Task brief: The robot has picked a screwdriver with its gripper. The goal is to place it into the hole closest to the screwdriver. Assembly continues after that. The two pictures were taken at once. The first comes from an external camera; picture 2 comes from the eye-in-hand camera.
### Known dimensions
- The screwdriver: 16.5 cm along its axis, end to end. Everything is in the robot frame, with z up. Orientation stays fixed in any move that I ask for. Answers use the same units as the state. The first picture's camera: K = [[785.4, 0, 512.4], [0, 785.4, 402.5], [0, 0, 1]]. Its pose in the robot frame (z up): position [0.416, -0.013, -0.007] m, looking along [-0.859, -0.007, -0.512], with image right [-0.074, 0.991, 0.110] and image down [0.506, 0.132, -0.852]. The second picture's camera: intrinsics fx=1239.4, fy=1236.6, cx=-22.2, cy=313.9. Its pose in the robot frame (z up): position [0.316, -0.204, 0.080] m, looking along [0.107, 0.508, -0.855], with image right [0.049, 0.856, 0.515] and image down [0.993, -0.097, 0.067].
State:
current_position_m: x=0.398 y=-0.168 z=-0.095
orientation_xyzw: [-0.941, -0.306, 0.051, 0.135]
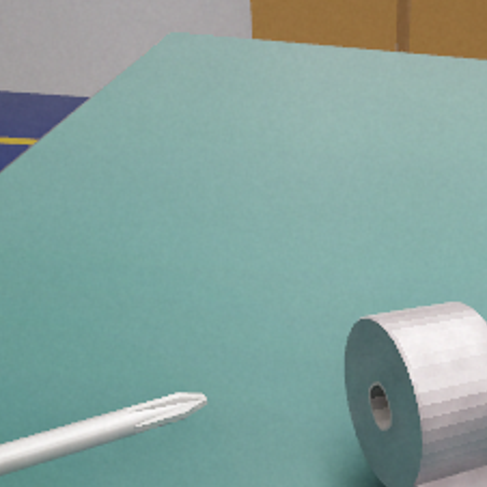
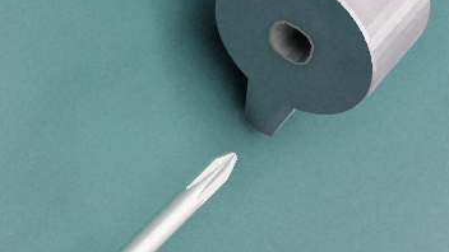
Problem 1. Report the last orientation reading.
[-0.941, -0.306, 0.051, 0.135]

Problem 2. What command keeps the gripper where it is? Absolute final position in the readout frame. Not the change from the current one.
x=0.398 y=-0.168 z=-0.095
